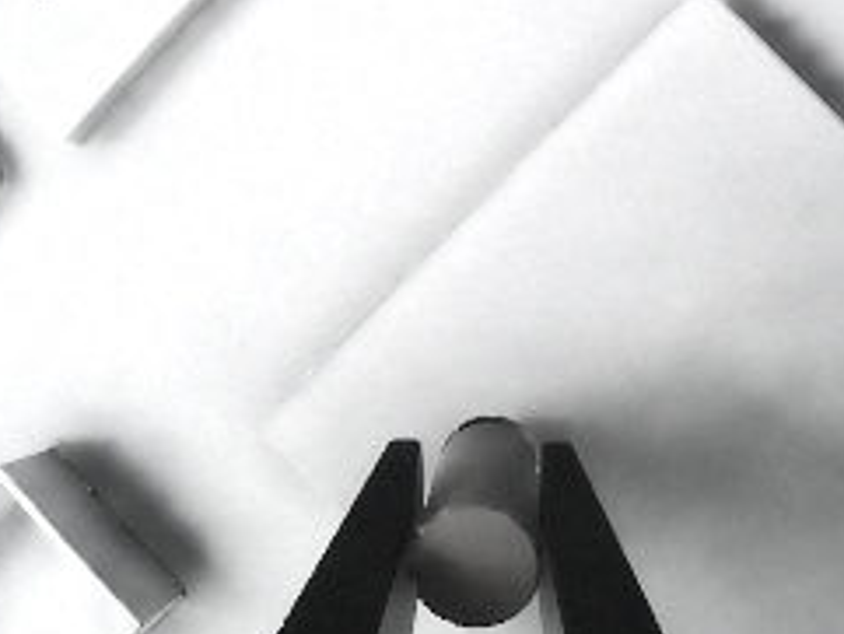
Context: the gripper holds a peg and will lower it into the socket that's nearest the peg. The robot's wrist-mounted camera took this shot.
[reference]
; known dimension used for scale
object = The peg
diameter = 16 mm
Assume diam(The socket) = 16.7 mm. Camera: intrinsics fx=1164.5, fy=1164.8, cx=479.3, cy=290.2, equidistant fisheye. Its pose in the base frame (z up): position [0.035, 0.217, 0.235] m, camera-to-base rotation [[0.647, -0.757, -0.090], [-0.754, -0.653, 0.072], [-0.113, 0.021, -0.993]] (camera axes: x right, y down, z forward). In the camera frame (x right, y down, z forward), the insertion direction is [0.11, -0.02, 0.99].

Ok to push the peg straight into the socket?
Not yet. Tilt the peg's back end 4° to the left and 4° toward the top of the picture, pivoting on its leading end. Then push it straight in.

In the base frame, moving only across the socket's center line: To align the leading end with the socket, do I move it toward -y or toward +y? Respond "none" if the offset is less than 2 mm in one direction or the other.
none

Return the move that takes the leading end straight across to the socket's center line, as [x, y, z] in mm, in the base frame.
[0.2, 0.0, 0.0]

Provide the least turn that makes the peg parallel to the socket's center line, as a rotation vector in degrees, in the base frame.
[-6, 0, 0]

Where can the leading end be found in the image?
(488, 471)

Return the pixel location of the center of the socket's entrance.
(491, 466)

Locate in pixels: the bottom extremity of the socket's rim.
(491, 516)

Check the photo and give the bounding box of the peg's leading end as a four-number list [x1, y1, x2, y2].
[438, 422, 538, 518]

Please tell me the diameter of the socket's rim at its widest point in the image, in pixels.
103

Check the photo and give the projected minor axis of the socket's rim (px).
99

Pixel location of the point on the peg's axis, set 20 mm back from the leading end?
(483, 503)

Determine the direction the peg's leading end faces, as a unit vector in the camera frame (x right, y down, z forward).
[0.04, -0.08, 1.00]

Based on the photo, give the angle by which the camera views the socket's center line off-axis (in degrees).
11

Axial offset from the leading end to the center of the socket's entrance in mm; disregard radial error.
Hard to tell from nearly end-on: about 0 to 12 mm. A look from the side would settle it.

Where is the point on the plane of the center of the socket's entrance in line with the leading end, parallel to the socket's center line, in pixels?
(490, 466)

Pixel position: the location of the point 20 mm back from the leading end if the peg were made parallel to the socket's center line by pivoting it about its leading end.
(473, 495)
